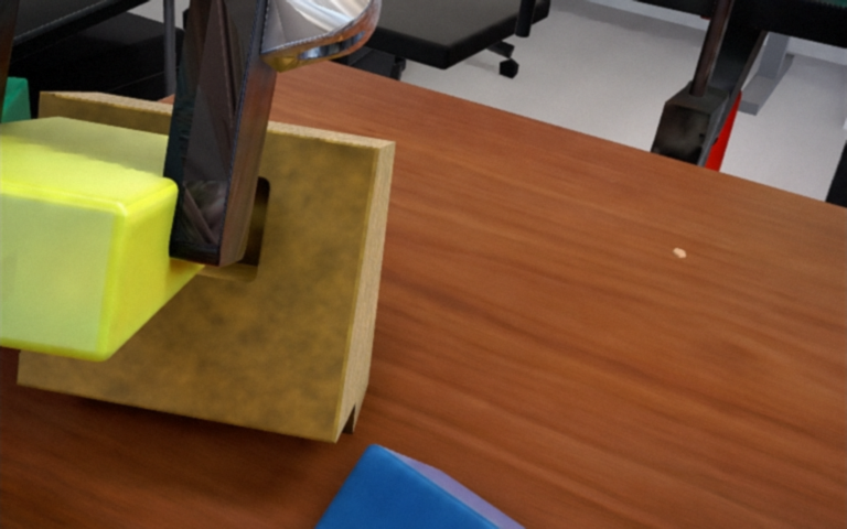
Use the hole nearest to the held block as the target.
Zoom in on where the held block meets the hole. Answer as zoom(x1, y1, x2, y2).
zoom(0, 10, 460, 470)
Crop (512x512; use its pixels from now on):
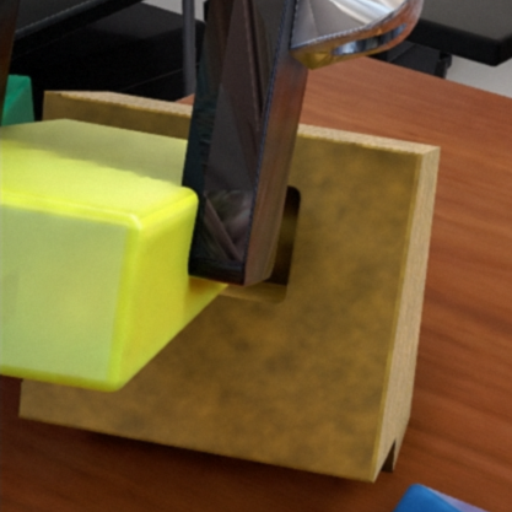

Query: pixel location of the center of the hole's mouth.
(191,230)

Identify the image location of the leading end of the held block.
(160,190)

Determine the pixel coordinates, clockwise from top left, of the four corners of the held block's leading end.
(57,116), (274,154), (259,263), (46,226)

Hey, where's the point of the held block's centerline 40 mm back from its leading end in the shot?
(43,239)

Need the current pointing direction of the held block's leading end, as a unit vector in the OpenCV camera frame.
[-0.01, -0.21, 0.98]

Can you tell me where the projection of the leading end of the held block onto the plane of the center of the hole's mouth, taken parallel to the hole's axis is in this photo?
(205,180)

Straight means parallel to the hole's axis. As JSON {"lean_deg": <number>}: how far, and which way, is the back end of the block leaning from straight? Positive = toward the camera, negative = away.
{"lean_deg": 5}

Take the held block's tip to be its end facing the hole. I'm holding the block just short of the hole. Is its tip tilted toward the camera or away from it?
Away from the camera.

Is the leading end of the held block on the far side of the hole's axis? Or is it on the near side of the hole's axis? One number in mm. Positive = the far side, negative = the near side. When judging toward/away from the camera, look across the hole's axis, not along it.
-4.7

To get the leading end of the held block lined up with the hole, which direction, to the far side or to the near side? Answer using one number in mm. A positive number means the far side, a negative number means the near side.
4.7

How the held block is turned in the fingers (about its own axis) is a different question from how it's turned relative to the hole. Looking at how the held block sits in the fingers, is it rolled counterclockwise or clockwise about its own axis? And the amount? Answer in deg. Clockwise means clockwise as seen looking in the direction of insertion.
0 deg

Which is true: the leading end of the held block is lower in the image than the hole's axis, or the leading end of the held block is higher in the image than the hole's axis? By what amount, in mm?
higher, 6.6 mm

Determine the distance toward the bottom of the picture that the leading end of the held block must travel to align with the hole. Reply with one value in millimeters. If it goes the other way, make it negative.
6.6

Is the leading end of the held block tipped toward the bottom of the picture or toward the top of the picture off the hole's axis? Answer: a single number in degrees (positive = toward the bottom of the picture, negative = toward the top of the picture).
-3
